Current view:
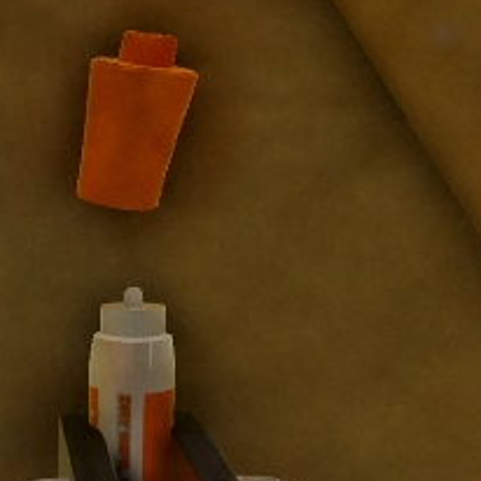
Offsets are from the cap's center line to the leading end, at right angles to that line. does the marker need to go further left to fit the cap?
yes
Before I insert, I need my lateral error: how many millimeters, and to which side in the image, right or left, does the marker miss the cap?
6.9 mm, right
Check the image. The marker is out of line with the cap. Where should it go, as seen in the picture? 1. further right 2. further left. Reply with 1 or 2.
2
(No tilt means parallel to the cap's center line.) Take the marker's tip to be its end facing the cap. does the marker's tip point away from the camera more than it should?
yes
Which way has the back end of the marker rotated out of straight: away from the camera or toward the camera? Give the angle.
Toward the camera, 12°
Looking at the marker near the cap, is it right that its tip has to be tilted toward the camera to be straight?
Yes
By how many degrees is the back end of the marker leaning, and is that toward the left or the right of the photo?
11°, toward the right.
